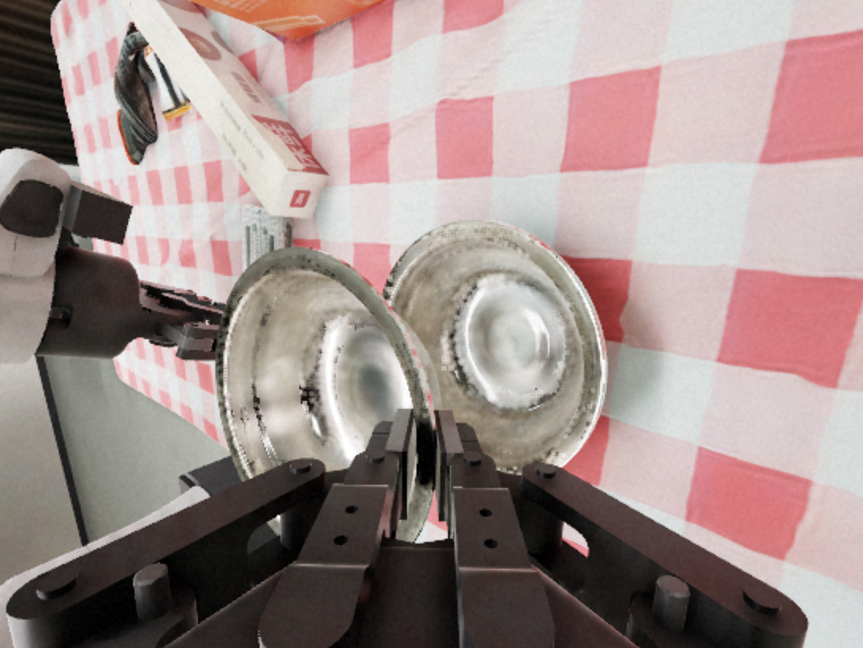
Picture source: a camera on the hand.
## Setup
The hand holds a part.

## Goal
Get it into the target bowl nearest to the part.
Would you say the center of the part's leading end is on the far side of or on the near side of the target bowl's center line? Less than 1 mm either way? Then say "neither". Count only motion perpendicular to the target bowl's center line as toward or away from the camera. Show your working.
Leading end at [376, 390], target bowl at [469, 357]
Gap along the axis ≈ 36.2 mm
Pushed straight in, it lands at [425, 372]
Its miss has a component of 46.6 px to the far side
Scale that way ≈ 1.42 px/mm
Offset = 46.6 / 1.42 = 32.8 mm
Answer: far side

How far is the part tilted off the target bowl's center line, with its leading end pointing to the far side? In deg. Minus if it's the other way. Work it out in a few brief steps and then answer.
If it were straight, the part would be seen about 51° from end-on
It's seen about 46° from end-on
Its back end leans 51 - 46 = 5° to the near side, so its leading end points to the far side
Answer: 5
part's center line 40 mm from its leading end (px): [309, 412]
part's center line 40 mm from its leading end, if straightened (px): [305, 416]
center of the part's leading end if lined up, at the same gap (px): [421, 375]
